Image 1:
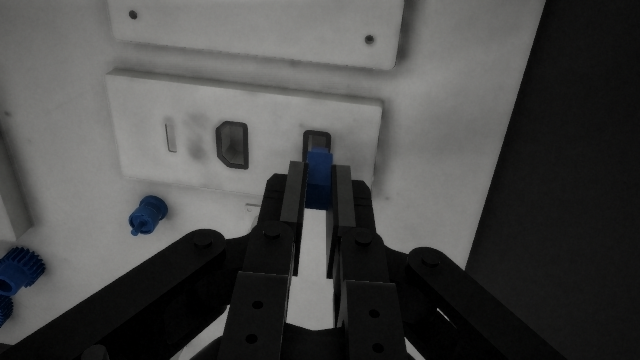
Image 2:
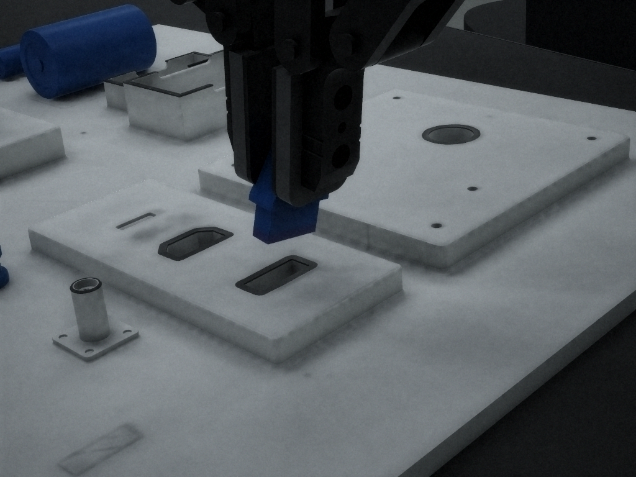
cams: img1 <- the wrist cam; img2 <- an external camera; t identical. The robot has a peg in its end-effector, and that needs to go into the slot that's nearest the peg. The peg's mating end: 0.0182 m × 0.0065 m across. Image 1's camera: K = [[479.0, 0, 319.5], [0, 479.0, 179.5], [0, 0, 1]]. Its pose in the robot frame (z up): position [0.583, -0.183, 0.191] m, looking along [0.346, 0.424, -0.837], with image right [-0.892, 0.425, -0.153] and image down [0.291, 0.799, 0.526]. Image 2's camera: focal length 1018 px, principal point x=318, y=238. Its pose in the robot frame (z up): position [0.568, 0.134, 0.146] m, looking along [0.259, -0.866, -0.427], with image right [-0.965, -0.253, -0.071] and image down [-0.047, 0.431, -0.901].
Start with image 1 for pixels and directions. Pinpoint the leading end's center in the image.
x=317, y=168
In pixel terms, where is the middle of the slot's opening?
x=316, y=156
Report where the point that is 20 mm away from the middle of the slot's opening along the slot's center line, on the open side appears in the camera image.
x=307, y=180
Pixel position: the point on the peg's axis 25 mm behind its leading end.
x=317, y=195
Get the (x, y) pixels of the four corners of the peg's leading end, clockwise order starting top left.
x=311, y=146, x=328, y=147, x=323, y=189, x=307, y=188
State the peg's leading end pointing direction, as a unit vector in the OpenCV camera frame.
[0.00, -0.40, 0.92]
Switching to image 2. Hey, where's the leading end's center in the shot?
x=284, y=233
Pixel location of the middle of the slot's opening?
x=276, y=274
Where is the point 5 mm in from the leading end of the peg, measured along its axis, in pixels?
x=286, y=216
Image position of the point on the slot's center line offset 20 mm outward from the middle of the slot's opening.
x=270, y=209
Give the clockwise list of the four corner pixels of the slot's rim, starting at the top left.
x=242, y=284, x=291, y=258, x=310, y=265, x=260, y=291
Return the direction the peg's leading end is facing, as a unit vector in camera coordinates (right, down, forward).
[-0.14, 0.90, 0.41]
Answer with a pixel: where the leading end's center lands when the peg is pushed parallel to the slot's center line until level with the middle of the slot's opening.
x=288, y=274
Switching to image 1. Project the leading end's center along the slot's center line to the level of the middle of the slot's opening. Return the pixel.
x=322, y=153
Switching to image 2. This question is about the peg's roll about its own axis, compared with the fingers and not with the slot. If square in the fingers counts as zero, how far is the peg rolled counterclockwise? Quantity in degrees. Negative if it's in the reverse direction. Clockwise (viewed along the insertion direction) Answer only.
-0.6
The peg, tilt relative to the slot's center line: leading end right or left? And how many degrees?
left, 12.1 deg
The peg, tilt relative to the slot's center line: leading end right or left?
left
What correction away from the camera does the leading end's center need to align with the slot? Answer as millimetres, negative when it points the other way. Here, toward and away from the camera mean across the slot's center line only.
1
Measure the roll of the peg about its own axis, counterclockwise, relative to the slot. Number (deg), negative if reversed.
-1.6
